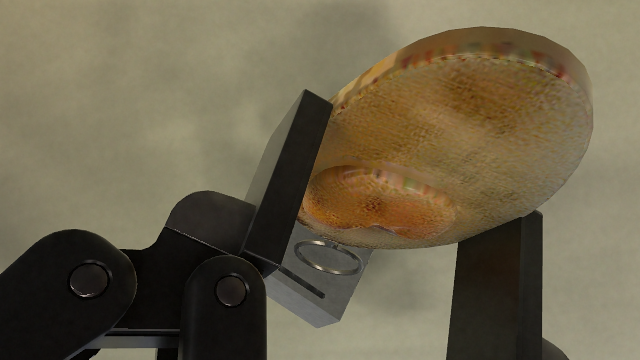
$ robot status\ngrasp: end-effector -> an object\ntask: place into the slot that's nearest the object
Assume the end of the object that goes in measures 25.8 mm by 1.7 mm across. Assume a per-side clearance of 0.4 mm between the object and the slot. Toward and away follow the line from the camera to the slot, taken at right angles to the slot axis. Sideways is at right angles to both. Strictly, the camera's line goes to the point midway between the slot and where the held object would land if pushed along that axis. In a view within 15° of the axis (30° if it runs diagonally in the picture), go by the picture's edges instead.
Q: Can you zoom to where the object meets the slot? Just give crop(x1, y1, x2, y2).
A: crop(230, 140, 450, 360)
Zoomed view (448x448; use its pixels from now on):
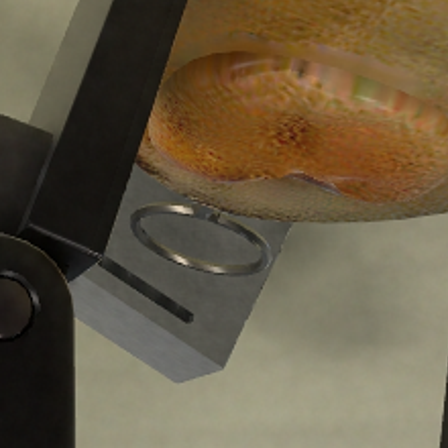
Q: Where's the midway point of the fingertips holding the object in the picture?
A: (355, 54)
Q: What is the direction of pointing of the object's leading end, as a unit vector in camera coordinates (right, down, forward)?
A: [-0.36, 0.40, 0.84]
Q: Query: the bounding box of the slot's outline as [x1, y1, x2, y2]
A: [78, 241, 196, 326]
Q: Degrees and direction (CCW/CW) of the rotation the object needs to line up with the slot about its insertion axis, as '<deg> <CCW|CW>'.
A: 11 CW
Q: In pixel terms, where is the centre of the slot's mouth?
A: (138, 284)
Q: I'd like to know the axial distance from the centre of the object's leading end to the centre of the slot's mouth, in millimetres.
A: 13.1 mm
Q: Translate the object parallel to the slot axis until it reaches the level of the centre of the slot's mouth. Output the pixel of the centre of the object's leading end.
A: (150, 273)
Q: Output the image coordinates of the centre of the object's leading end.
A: (173, 258)
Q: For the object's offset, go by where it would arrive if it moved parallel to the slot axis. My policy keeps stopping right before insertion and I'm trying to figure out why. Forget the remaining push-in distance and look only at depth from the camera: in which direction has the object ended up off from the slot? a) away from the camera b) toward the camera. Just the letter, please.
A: a
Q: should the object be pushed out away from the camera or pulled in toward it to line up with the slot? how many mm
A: pulled in toward the camera, 3.5 mm
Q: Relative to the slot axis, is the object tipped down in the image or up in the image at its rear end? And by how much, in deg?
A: up, 1 deg
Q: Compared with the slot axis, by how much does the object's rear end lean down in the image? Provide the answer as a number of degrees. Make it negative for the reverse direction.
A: -1
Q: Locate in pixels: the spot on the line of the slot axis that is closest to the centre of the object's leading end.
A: (160, 270)
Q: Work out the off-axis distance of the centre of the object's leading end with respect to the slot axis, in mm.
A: 3.5 mm
